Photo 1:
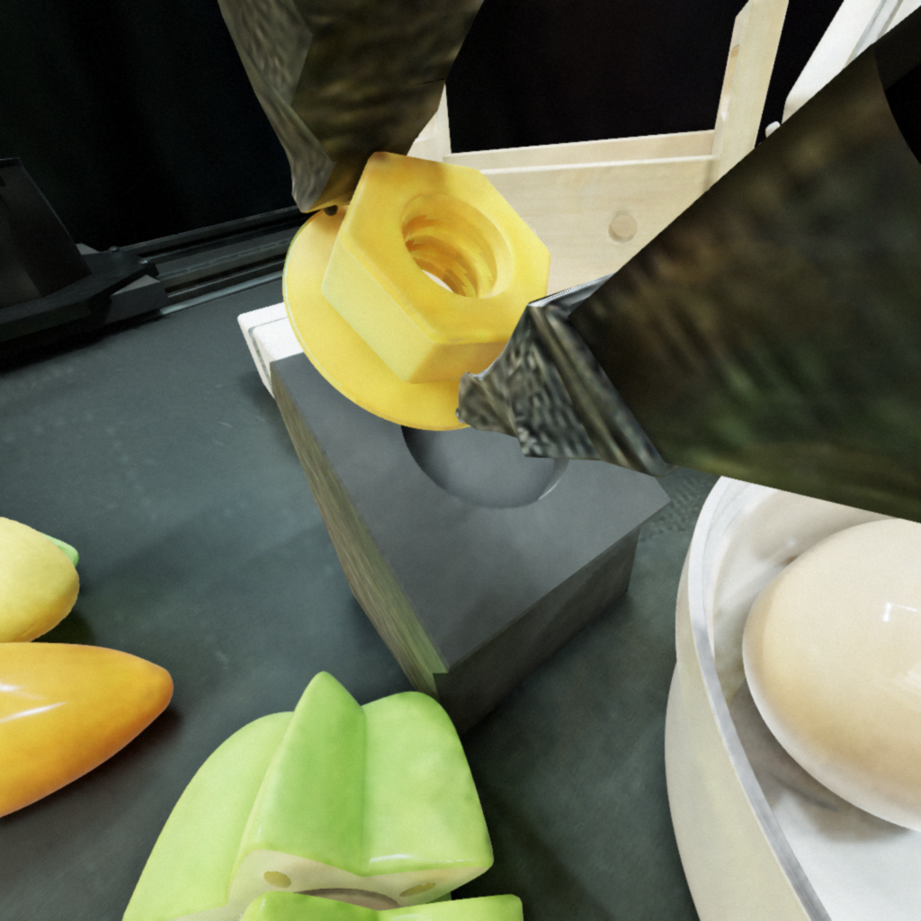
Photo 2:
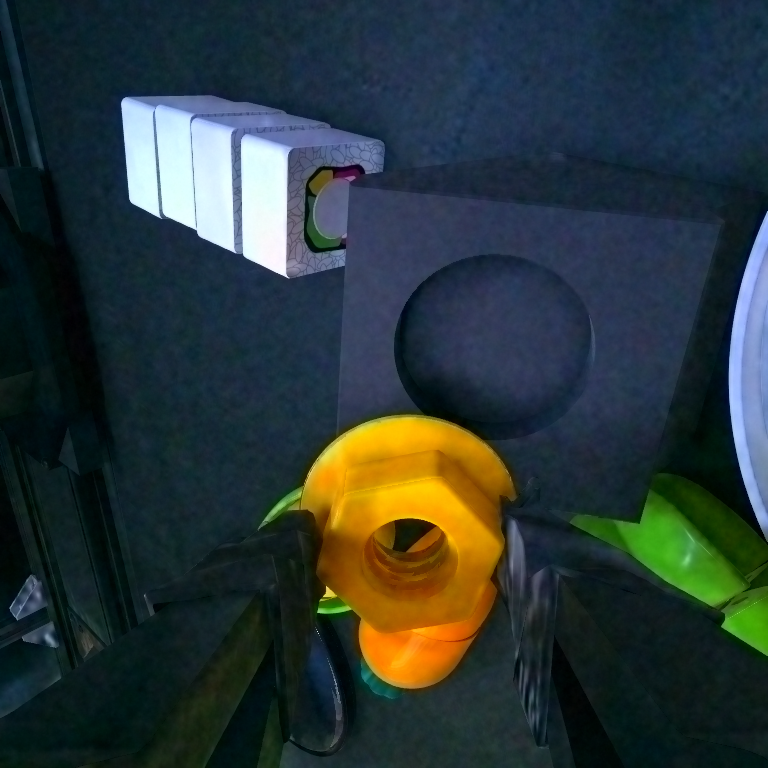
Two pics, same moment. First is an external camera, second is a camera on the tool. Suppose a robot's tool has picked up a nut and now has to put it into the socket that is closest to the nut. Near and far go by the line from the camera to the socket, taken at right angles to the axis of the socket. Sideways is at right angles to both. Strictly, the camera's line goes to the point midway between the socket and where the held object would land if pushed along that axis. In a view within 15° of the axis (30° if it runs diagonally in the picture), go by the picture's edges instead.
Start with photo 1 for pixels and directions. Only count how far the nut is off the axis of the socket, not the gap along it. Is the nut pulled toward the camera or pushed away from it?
pulled
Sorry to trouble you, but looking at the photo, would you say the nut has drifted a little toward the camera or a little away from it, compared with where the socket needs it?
toward
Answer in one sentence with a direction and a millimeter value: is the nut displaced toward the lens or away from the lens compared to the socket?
It is displaced 9.7 mm toward the lens.
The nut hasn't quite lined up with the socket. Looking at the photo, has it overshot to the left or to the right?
It has overshot to the left.
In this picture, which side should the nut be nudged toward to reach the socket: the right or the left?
It should be nudged toward the right.
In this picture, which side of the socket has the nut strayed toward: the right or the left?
It has strayed toward the left.
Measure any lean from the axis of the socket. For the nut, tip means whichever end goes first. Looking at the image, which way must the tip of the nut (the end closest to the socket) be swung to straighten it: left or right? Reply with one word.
right
